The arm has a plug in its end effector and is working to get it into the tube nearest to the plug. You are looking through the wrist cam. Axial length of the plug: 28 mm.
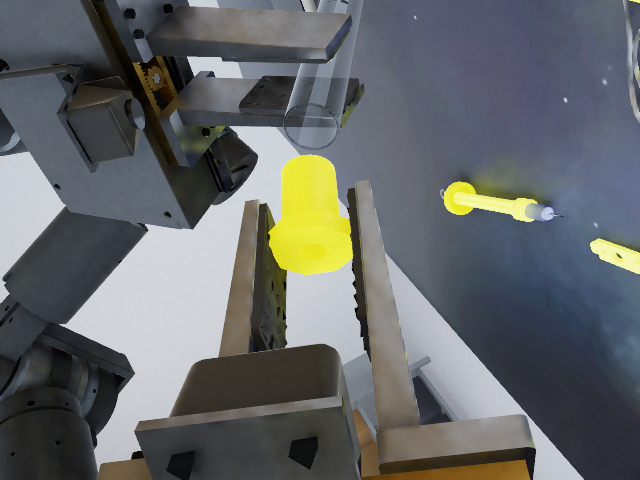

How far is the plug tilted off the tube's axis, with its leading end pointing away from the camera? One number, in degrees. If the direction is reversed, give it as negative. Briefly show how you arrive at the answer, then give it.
Leading end at (308, 172)
20 mm back along its center line: (311, 226)
If it were straight, that would be at (297, 218)
The difference has a component of 6.5 px further from the camera
At about 2.56 px/mm, that's 6.5 / 2.56 = 2.5 mm
Its rear end leans asin(2.5 / 20) = 7° that way, so its leading end points nearer to the camera
Answer: -7

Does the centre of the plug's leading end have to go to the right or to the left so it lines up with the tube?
left

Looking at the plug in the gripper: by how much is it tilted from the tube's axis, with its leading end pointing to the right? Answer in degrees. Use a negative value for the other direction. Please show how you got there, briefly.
Leading end at (308, 172)
20 mm back along its center line: (311, 226)
If it were straight, that would be at (297, 218)
The difference has a component of 15.8 px to the right
At about 3.61 px/mm, that's 15.8 / 3.61 = 4.4 mm
Its rear end leans asin(4.4 / 20) = 13° that way, so its leading end points to the left
Answer: -13

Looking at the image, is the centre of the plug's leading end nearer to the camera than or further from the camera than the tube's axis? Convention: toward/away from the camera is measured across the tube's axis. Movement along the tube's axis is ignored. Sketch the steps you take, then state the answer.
Leading end at (308, 172), tube at (310, 127)
Gap along the axis ≈ 26.9 mm
Pushed straight in, it lands at (320, 120)
Its miss has a component of 9.6 px nearer to the camera
Scale that way ≈ 2.5 px/mm
Offset = 9.6 / 2.5 = 3.8 mm
Answer: nearer

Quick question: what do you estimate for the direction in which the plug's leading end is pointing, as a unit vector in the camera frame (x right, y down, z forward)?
[-0.06, -0.82, 0.57]

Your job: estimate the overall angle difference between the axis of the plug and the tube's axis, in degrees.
15°
